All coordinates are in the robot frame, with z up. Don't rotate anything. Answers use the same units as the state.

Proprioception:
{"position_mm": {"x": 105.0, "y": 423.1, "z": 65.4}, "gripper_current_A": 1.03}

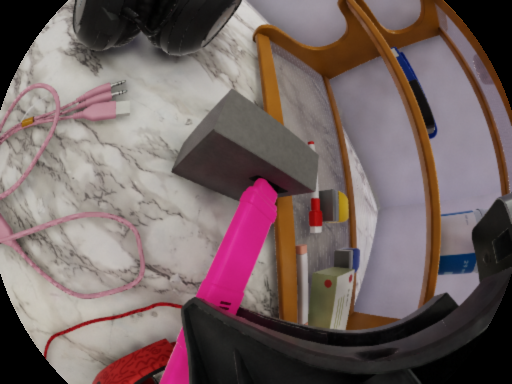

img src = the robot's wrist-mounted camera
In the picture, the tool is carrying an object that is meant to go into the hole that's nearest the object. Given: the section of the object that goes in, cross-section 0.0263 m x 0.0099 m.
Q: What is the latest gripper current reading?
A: 1.03 A
